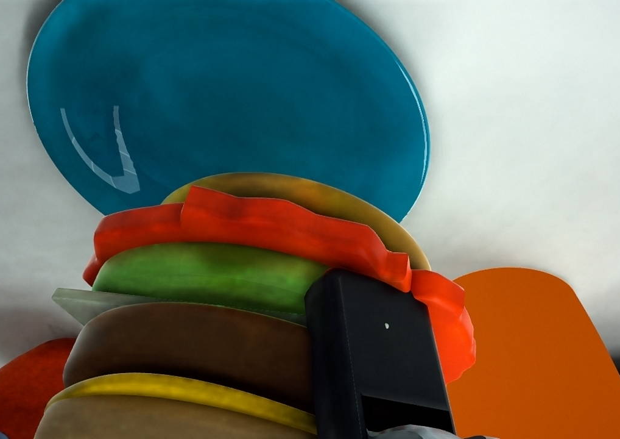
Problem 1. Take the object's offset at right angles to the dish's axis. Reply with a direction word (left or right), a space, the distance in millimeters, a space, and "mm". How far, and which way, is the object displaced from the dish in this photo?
right 19.4 mm
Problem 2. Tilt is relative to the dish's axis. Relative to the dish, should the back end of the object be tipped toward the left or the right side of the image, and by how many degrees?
Toward the right side, 5 degrees
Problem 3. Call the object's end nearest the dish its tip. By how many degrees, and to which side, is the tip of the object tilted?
5° to the right
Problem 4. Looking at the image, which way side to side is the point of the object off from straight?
Right
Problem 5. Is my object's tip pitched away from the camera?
No.
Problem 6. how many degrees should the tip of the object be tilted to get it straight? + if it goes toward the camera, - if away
-5°
